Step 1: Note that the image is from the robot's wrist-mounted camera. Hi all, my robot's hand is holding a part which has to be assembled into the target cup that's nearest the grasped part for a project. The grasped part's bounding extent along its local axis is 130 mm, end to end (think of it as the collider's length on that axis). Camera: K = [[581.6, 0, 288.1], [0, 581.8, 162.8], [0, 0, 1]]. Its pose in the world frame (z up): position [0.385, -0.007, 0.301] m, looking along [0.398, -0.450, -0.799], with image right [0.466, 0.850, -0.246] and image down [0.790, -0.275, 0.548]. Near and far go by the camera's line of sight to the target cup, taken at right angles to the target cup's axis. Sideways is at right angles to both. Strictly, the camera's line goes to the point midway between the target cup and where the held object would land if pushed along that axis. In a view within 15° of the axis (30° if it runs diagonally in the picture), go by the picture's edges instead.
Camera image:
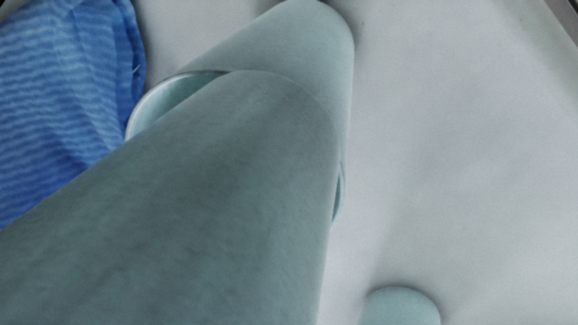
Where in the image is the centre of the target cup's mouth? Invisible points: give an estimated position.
x=230, y=176
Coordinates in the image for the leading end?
x=264, y=140
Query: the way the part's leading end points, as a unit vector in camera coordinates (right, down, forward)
[0.28, -0.54, 0.79]
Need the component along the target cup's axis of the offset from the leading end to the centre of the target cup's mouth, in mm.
4.6 mm
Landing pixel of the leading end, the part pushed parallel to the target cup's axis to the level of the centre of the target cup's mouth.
x=267, y=134
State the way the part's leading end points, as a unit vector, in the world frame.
[0.02, 0.03, -1.00]
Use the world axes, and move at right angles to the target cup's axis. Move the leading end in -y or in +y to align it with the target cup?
-y
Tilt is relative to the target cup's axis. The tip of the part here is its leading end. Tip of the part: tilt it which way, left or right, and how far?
1.8° to the left
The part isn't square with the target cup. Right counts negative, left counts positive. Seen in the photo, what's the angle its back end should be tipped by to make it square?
-1.8°
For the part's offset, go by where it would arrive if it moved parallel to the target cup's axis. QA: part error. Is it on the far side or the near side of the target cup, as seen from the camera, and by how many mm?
Near side, 25.8 mm
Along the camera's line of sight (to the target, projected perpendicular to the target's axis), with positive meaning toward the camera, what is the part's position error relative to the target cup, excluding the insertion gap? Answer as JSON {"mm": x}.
{"mm": 25.8}
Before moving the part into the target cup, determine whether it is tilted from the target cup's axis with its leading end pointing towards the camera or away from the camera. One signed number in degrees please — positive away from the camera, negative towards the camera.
-0.9
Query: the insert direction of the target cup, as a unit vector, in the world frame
[0.00, 0.00, -1.00]
